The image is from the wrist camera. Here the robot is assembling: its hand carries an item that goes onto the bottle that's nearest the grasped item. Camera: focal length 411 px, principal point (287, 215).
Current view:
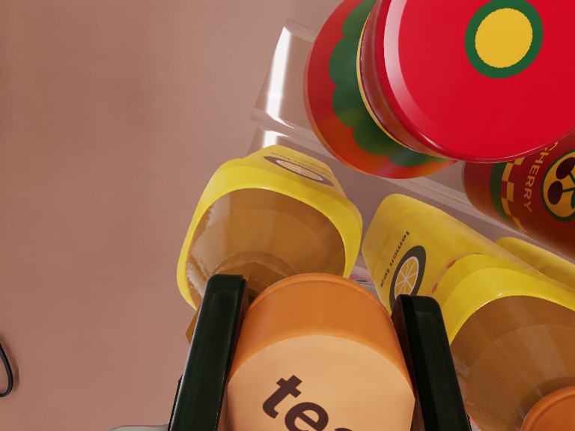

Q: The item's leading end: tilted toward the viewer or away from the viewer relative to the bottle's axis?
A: Toward
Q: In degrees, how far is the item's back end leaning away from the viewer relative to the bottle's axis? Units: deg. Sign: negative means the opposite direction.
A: 4.8
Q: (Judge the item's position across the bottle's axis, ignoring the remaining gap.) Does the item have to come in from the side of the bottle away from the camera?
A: No
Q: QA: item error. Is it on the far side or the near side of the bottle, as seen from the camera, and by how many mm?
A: Near side, 7.2 mm
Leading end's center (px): (316, 340)
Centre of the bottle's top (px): (241, 339)
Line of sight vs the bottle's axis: 30.6°
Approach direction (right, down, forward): [0.05, -0.22, 0.98]
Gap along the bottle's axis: 8.6 mm
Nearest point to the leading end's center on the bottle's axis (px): (235, 360)
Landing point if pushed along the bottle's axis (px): (315, 320)
